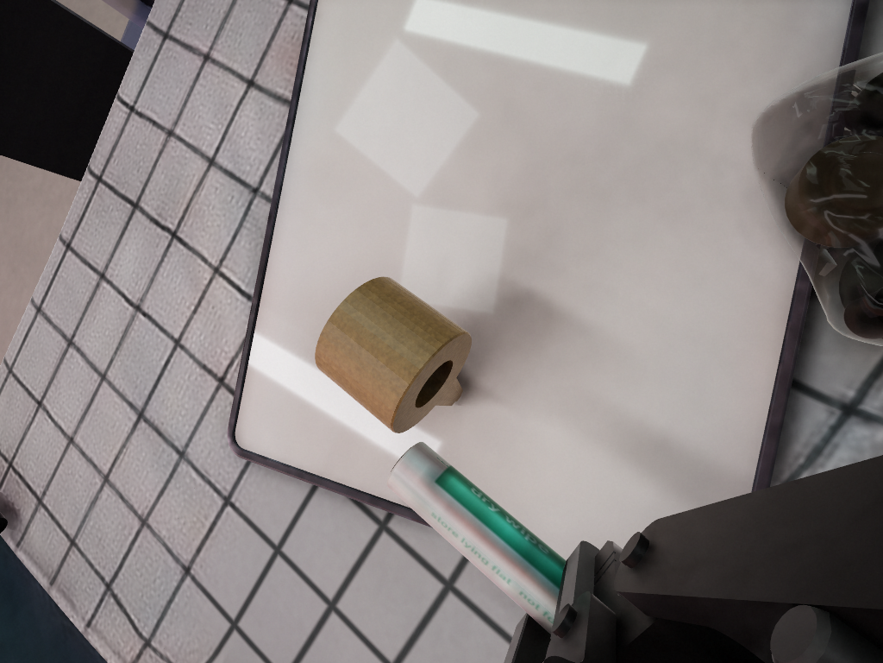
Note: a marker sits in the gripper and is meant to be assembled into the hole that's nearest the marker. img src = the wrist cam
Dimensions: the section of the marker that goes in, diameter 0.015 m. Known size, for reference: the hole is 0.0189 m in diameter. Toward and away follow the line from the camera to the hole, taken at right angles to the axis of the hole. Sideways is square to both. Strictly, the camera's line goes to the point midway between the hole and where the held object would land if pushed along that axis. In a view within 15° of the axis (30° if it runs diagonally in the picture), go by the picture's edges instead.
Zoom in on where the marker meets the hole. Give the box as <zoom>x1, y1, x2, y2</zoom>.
<zoom>130, 213, 580, 663</zoom>
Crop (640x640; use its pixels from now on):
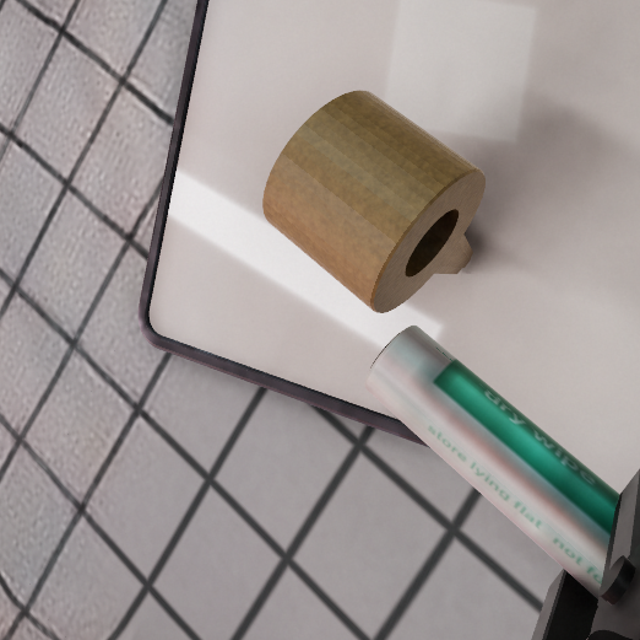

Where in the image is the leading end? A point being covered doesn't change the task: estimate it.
(387, 353)

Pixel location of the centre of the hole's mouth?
(432, 243)

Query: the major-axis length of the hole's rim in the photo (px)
83 px

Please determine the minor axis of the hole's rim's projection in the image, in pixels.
22 px

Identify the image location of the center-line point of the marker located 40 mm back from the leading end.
(560, 503)

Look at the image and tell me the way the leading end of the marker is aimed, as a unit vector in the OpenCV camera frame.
[-0.77, -0.56, 0.31]

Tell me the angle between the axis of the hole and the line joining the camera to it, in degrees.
75°

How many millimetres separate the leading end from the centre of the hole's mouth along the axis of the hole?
11.7 mm

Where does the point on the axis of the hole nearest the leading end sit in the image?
(472, 274)

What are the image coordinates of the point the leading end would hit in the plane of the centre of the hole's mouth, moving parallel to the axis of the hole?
(343, 315)

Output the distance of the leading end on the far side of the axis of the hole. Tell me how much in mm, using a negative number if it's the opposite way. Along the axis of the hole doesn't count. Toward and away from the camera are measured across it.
-18.5

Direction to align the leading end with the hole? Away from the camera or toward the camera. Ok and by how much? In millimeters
Away, 18.5 mm

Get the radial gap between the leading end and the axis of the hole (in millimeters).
29.7 mm
